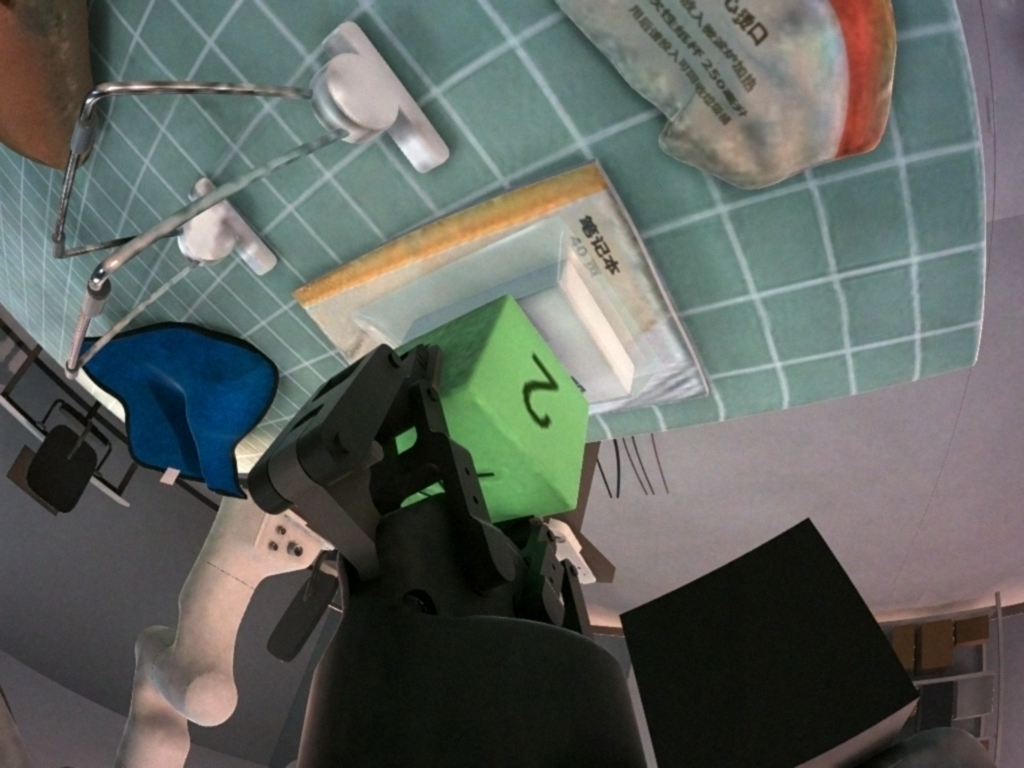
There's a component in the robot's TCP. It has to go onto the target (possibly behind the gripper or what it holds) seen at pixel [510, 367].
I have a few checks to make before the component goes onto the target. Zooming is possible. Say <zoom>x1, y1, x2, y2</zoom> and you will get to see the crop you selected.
<zoom>310, 130, 780, 600</zoom>
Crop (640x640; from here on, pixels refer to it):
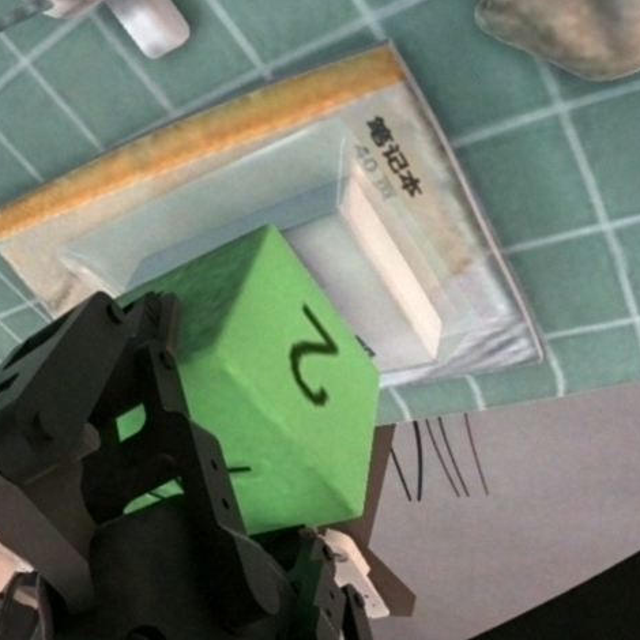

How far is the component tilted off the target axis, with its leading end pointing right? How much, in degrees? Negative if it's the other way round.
-1
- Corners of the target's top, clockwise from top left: [107, 288], [341, 197], [455, 363], [228, 405]

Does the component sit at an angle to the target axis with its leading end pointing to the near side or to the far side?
Far side

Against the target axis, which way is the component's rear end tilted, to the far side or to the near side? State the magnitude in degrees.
14° to the near side
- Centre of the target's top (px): [272, 323]
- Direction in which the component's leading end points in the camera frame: [0.20, -0.61, 0.77]

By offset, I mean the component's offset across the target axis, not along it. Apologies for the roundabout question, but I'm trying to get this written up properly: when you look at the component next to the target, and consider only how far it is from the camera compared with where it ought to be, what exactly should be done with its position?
Move it farther from the camera

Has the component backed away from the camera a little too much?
No
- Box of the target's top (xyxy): [107, 197, 455, 405]
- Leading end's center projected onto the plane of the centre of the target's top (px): [255, 304]
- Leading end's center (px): [242, 336]
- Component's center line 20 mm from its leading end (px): [228, 372]
